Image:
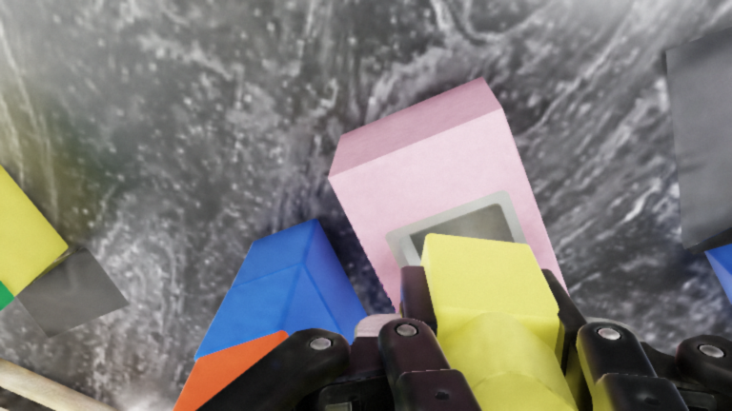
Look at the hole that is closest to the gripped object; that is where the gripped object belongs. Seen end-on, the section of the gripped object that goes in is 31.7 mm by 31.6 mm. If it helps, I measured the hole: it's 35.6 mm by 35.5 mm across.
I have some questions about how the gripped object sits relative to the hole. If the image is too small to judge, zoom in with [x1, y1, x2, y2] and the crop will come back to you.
[280, 51, 640, 411]
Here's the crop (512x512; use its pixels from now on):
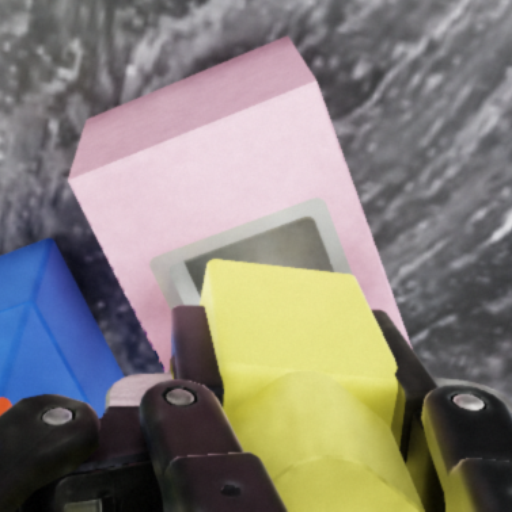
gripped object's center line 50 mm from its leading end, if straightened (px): (303, 497)
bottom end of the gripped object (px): (268, 329)
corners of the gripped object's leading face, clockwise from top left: (207, 257), (357, 274), (324, 395), (185, 380)
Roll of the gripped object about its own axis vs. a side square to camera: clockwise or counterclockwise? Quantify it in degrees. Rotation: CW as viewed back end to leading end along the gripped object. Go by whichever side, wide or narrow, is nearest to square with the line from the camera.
clockwise, 23°
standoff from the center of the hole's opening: 17.0 mm
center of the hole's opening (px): (264, 302)
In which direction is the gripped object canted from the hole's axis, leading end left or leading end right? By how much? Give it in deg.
left, 1°
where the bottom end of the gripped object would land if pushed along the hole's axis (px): (260, 290)
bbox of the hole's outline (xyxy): [166, 213, 359, 382]
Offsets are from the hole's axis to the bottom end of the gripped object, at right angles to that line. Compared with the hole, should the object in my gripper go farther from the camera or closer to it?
It should go farther from the camera.
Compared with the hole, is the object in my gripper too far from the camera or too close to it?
It's too close to the camera.
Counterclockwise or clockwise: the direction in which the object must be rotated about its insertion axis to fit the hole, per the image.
counterclockwise
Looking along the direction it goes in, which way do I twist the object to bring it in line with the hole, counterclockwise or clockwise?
Twist it 31° counterclockwise.
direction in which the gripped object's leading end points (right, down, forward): [0.02, -0.43, 0.90]
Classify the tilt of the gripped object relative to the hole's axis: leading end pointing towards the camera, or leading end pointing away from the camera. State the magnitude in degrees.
towards, 1°
